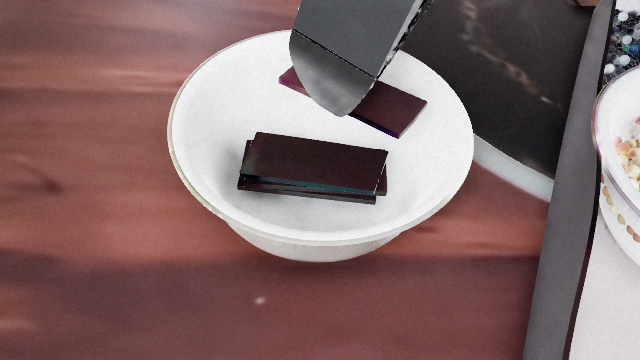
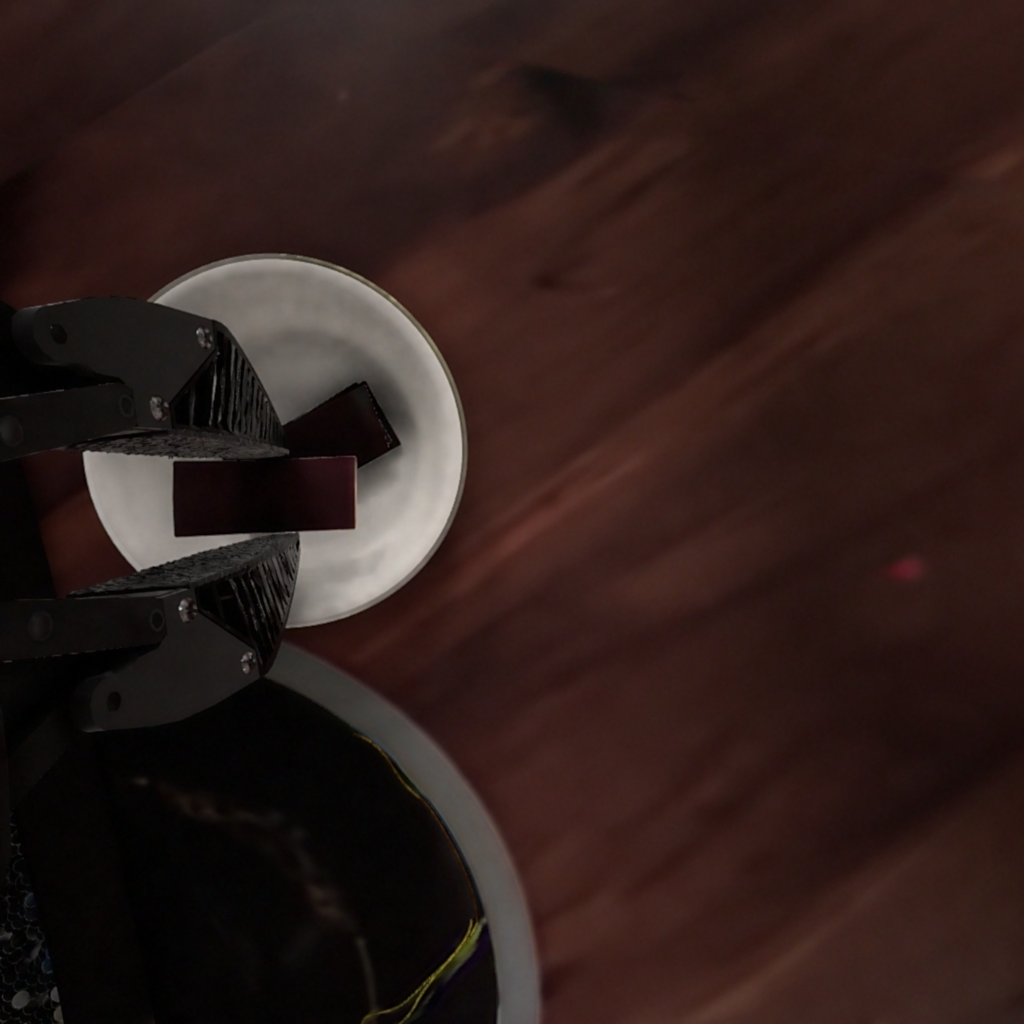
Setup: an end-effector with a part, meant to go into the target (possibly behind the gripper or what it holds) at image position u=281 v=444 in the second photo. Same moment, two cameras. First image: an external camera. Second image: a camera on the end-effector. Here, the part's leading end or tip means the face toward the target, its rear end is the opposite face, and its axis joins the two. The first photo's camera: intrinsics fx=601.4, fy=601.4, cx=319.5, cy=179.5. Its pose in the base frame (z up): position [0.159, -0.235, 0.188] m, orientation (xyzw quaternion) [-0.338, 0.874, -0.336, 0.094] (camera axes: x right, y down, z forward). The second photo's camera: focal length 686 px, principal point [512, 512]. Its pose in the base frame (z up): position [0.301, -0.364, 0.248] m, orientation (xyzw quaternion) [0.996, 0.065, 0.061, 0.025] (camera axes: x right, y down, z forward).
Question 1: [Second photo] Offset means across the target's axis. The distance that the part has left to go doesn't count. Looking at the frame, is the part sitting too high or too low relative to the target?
Too low

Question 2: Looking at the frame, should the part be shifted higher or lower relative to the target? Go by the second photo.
Higher

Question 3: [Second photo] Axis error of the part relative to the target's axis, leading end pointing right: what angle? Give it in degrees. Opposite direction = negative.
0
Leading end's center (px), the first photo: [351, 94]
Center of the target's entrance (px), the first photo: [320, 119]
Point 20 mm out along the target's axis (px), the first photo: [324, 76]
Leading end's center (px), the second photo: [267, 496]
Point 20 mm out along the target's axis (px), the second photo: [265, 441]
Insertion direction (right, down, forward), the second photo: [-0.12, -0.06, 0.99]
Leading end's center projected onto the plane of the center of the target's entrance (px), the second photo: [270, 495]
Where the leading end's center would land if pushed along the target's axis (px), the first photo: [351, 100]
